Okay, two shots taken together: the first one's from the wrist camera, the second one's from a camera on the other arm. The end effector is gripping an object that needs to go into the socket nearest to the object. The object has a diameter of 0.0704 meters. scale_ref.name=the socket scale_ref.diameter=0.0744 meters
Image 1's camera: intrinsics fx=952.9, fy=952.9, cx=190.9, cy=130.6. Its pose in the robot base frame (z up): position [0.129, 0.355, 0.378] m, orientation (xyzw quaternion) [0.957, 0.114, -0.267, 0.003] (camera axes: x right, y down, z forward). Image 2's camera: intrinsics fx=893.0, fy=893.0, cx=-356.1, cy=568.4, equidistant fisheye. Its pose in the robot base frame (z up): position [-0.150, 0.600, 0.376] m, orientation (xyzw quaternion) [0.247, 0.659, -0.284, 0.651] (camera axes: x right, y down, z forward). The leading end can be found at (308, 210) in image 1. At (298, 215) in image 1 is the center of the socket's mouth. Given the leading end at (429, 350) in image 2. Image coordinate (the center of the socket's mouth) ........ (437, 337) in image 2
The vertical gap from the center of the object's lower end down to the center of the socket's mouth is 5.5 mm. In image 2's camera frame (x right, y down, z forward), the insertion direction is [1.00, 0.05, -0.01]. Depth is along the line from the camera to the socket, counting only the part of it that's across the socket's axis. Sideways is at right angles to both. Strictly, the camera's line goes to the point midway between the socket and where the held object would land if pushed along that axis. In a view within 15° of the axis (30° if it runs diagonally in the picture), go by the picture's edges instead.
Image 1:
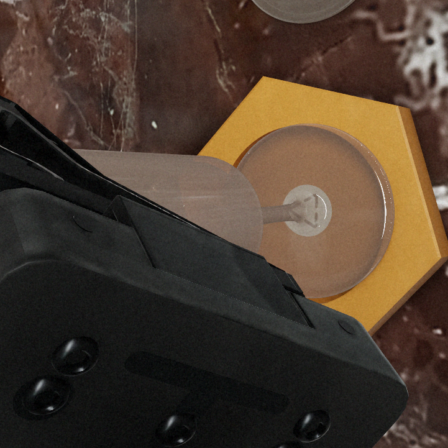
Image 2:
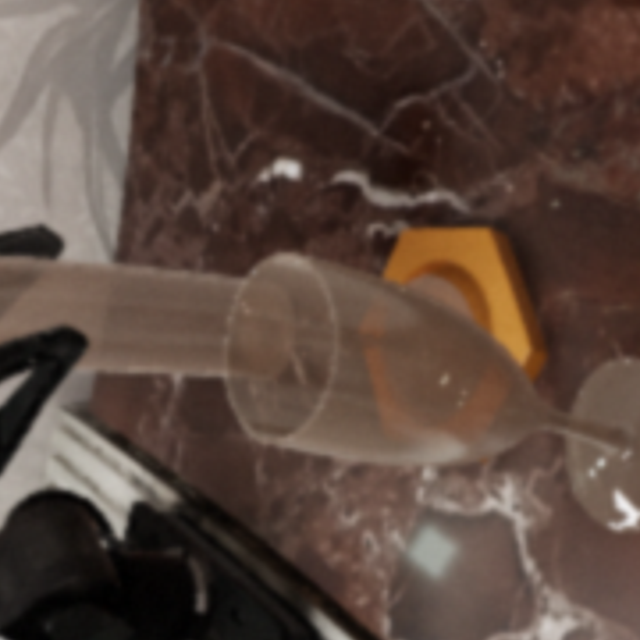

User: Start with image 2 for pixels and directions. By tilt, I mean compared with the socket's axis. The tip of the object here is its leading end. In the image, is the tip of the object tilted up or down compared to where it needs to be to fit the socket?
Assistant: up
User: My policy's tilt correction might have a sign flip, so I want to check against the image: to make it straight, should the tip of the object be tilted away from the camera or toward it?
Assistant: The tip should be tilted away from the camera.
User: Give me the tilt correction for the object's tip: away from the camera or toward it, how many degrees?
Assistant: Away from the camera, 2°
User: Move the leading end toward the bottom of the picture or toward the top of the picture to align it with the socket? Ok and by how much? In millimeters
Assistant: up, 7.2 mm
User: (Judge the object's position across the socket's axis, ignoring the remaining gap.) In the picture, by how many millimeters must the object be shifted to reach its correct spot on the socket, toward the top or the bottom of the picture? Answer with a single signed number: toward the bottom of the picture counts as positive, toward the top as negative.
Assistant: -7.2 mm
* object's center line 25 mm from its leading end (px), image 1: (287, 212)
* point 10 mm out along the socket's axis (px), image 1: (288, 215)
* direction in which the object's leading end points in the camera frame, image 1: [0.43, 0.04, 0.90]
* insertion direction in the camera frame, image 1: [0.51, 0.05, 0.86]
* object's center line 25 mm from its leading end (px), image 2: (395, 345)
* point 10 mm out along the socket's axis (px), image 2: (424, 333)
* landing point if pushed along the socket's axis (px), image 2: (435, 352)
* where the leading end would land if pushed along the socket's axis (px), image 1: (313, 210)
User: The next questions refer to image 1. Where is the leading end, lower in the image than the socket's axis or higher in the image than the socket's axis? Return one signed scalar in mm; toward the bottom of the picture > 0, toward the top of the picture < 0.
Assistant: -1.8
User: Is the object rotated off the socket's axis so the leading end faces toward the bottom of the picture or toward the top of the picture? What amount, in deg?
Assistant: up, 1 degree
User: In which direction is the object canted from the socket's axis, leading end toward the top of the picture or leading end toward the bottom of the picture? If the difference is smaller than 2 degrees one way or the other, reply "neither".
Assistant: neither
